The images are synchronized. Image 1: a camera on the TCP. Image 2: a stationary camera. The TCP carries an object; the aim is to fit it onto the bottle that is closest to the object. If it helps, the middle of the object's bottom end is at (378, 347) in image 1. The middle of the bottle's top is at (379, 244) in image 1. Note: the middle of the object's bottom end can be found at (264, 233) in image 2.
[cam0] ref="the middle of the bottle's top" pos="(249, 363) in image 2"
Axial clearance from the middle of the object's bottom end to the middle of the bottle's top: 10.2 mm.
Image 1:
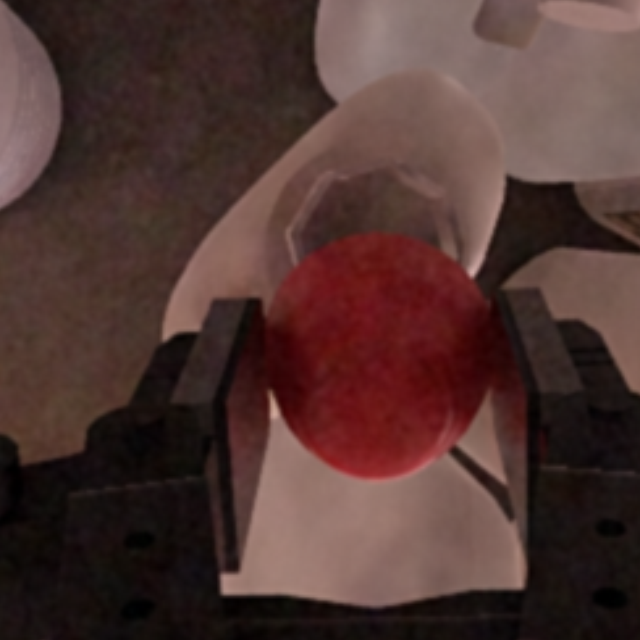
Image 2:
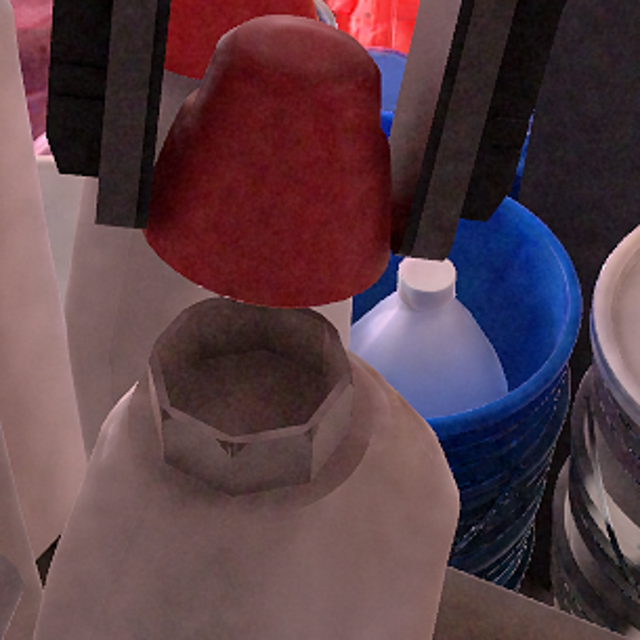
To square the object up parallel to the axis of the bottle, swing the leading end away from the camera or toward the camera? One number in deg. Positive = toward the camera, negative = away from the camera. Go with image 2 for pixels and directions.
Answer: -8
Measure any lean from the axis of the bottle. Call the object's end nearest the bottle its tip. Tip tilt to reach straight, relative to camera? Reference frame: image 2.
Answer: 8° away from the camera.
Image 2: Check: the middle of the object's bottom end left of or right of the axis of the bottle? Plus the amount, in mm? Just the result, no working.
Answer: Right, 2.2 mm
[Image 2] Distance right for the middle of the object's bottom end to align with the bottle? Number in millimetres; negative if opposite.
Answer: -2.2
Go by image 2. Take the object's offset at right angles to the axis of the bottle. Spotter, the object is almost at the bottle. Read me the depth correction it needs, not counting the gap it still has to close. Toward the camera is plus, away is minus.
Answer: +14.9 mm
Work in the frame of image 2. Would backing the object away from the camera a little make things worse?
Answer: Yes
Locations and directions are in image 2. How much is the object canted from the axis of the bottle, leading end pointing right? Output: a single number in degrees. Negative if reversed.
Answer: -10
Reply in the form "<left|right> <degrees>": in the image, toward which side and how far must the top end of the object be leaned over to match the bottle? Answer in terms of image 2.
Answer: left 10
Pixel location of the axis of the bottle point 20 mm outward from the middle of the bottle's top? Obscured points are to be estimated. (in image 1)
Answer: (401, 248)
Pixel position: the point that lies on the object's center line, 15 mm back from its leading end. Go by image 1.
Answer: (377, 375)
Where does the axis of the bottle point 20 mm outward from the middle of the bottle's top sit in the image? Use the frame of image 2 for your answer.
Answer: (248, 257)
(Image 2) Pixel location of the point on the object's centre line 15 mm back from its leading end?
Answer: (283, 139)
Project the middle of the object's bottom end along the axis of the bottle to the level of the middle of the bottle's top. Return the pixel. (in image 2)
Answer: (264, 286)
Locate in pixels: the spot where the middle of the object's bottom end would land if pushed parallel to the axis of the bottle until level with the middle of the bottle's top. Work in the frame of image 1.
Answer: (368, 339)
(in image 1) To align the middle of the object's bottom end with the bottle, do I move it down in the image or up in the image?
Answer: Up
